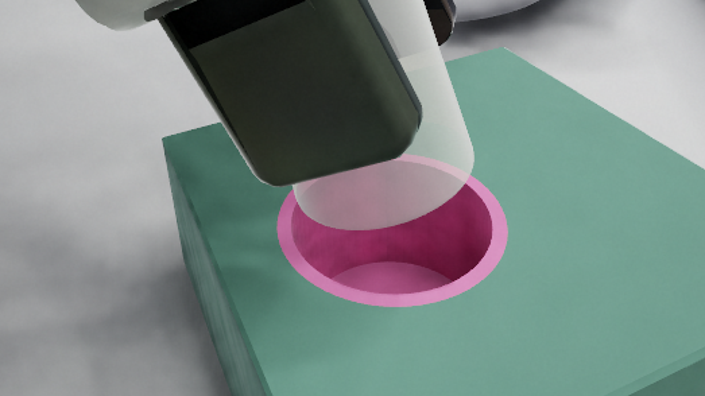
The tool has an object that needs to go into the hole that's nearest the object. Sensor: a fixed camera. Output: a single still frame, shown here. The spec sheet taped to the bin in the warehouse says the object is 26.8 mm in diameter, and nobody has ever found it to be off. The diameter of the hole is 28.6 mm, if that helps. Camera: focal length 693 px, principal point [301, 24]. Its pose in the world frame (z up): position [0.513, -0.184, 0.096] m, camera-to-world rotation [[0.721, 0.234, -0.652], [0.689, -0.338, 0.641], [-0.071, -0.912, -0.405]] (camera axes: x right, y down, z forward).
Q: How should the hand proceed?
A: Tilt the object's top 13 degrees right and 2 degrees to the near side, pivoting on its bottom. Move the object 0.8 mm right and 4.3 mm to the near side. Then guide it straight in.
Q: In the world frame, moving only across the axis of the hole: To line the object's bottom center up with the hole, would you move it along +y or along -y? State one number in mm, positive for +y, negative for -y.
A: -2.9
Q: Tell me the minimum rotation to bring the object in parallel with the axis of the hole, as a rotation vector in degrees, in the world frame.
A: [-6, 12, 0]
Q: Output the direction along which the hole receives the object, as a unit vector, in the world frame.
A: [0.00, 0.00, -1.00]
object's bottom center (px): [382, 170]
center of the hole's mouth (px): [389, 218]
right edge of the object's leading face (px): [474, 152]
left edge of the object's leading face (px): [296, 187]
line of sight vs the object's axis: 57 degrees
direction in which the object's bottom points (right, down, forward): [0.29, 0.90, 0.33]
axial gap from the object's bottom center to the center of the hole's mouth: 5.3 mm
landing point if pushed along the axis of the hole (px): [383, 199]
